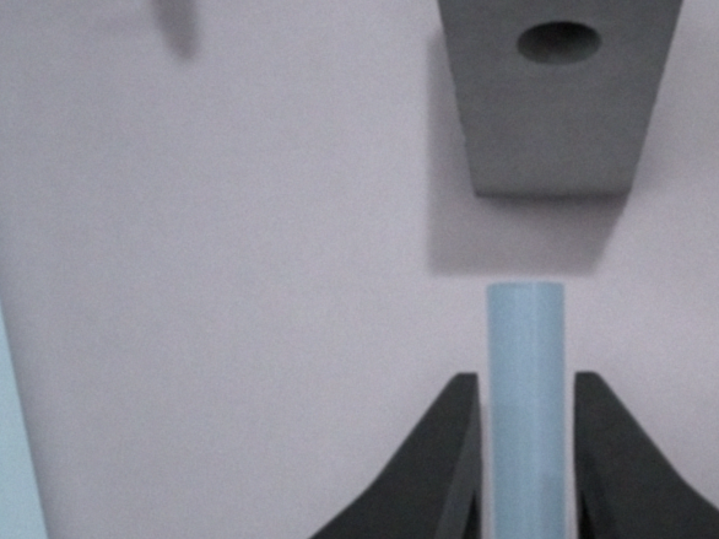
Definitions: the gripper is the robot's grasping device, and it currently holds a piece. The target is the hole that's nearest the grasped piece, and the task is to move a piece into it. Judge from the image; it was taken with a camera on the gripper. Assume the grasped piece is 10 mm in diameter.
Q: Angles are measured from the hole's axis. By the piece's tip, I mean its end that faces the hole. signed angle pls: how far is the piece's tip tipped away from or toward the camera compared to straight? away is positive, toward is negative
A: -10.3°

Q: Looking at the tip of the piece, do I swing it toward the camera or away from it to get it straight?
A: Away

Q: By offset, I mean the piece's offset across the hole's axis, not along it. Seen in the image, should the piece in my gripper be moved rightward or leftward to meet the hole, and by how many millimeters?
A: Rightward, 5.2 mm

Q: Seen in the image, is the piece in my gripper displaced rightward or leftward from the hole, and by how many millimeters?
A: Leftward, 5.2 mm

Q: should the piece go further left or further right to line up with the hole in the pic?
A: further right

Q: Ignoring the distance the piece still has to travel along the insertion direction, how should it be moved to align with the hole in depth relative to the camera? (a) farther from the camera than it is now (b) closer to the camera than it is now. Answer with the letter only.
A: b

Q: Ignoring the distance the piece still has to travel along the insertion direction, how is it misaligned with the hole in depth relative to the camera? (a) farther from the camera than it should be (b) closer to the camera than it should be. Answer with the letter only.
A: a
